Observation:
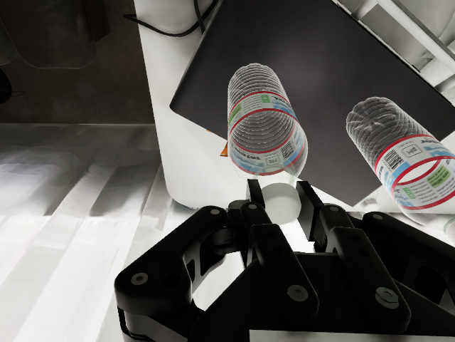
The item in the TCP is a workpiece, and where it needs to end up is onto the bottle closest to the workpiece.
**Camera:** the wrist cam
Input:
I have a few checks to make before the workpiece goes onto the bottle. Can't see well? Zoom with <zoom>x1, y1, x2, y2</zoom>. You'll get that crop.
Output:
<zoom>230, 140, 330, 240</zoom>
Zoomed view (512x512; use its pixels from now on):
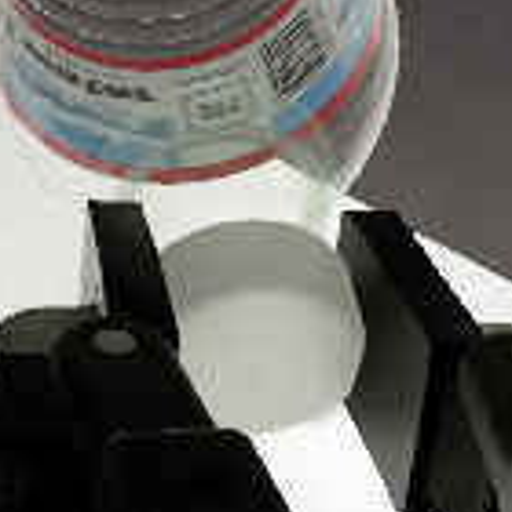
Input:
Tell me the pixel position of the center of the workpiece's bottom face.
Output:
(240, 302)
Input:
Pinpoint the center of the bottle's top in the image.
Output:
(221, 213)
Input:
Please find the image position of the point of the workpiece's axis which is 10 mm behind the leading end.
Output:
(252, 360)
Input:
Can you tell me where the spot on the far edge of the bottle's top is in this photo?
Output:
(237, 289)
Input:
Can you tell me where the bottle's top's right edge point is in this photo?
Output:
(330, 193)
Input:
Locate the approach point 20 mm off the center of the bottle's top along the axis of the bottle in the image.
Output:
(243, 321)
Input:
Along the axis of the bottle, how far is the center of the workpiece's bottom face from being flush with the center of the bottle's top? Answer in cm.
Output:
1.3 cm
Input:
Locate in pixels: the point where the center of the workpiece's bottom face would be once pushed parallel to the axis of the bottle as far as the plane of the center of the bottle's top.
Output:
(226, 232)
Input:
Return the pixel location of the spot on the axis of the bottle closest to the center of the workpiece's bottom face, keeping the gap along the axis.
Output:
(235, 282)
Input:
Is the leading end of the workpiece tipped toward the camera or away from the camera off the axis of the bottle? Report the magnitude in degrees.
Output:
0 degrees
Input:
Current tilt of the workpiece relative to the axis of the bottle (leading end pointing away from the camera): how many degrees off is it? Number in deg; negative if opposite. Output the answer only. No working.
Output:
0
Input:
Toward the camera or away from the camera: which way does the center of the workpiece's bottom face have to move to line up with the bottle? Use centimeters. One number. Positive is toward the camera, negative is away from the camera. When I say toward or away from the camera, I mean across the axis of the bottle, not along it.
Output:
0.3
